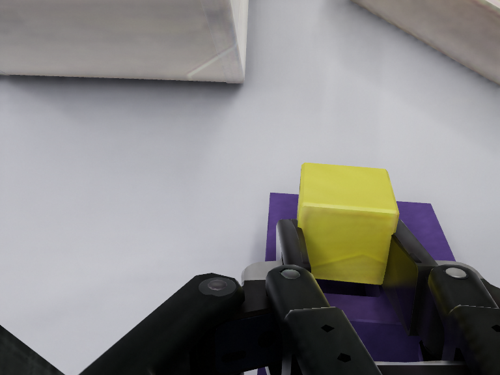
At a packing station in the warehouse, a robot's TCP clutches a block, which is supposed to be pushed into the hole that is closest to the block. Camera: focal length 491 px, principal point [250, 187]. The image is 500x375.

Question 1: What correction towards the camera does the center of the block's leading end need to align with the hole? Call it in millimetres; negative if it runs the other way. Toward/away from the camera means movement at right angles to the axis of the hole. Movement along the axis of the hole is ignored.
0
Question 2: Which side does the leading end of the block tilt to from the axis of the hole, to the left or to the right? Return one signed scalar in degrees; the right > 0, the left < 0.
0
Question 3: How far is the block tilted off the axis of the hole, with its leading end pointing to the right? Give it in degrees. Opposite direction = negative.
0
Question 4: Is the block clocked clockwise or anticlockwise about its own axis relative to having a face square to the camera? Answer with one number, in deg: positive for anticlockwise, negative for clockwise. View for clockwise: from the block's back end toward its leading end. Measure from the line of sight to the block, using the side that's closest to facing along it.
8
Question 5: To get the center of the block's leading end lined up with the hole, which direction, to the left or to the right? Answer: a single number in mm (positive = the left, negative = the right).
2
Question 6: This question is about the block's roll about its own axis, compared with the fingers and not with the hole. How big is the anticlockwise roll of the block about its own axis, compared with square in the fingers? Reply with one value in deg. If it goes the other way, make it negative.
-7
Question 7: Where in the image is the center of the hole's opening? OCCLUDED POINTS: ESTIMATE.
[330, 265]
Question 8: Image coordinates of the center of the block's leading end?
[336, 256]
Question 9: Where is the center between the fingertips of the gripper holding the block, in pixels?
[336, 244]
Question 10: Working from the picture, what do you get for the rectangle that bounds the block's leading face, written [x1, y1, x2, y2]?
[293, 230, 384, 287]
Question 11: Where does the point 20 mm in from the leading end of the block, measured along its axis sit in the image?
[344, 210]
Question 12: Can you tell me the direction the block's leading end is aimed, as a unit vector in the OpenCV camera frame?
[-0.03, 0.86, 0.51]
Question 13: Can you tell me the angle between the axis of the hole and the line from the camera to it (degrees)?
50
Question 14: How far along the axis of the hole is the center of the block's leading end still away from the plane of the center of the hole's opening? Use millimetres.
5 mm
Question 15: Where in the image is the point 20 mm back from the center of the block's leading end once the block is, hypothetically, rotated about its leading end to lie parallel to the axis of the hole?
[344, 210]
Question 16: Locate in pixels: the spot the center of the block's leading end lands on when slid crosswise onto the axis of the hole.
[332, 255]
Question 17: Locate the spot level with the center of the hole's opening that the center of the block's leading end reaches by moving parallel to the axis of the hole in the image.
[335, 266]
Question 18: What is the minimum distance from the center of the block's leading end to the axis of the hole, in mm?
2
